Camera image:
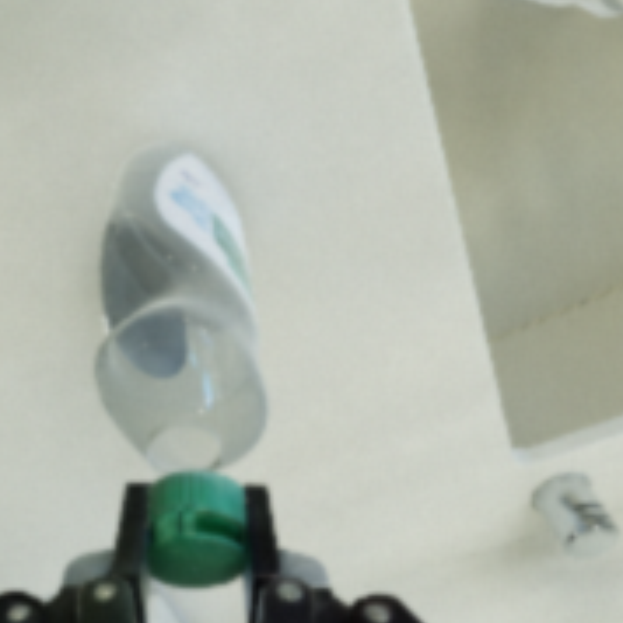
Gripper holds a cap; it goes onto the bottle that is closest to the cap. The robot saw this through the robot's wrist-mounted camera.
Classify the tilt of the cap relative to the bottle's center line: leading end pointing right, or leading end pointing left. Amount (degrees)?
Right, 1 degree
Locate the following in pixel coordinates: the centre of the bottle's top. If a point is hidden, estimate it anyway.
(184, 446)
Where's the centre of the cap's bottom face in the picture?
(195, 501)
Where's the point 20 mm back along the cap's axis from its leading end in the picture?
(195, 563)
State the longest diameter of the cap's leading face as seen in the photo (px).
105 px
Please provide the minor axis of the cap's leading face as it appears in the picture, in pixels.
59 px
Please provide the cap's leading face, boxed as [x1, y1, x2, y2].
[143, 469, 247, 528]
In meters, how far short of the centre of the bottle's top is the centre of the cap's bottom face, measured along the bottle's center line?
0.0263 m
